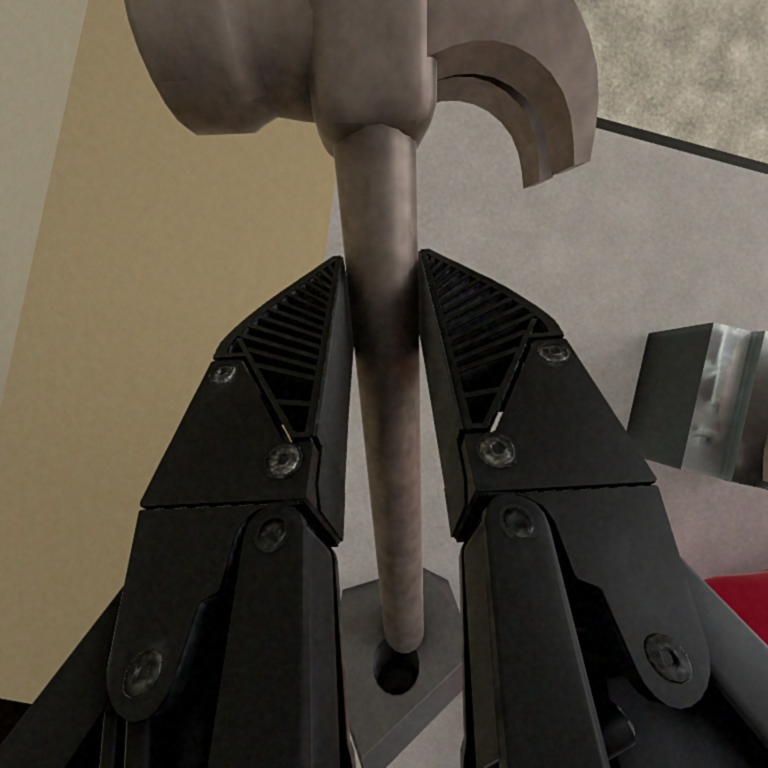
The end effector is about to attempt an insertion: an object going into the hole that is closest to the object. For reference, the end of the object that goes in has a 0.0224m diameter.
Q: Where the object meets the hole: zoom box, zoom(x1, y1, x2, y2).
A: zoom(270, 460, 540, 730)
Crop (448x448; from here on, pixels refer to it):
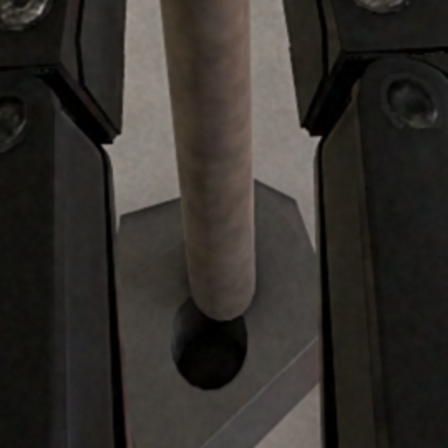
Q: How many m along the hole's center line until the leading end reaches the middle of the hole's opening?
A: 0.0007 m
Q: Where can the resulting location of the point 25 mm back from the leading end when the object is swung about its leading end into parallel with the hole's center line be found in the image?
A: (217, 232)
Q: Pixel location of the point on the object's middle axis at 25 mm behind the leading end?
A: (219, 234)
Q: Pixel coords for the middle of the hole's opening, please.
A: (208, 336)
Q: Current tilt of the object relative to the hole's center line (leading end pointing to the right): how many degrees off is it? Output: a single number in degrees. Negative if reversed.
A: -1
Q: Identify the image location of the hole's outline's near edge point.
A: (213, 390)
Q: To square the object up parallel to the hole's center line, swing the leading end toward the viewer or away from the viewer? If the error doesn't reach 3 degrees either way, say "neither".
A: neither
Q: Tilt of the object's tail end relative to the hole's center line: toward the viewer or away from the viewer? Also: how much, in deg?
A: 1 degree toward
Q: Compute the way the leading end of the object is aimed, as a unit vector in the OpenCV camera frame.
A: [0.06, 0.92, 0.39]
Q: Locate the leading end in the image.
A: (222, 279)
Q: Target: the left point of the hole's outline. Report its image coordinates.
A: (169, 342)
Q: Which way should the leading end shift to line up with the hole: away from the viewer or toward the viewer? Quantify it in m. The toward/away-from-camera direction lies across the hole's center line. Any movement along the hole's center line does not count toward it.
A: 0.0143 m toward
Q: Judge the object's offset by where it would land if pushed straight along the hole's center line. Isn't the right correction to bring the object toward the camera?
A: Yes
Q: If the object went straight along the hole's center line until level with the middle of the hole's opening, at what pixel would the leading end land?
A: (222, 281)
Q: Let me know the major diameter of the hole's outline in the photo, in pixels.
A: 99
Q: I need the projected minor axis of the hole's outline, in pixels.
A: 78
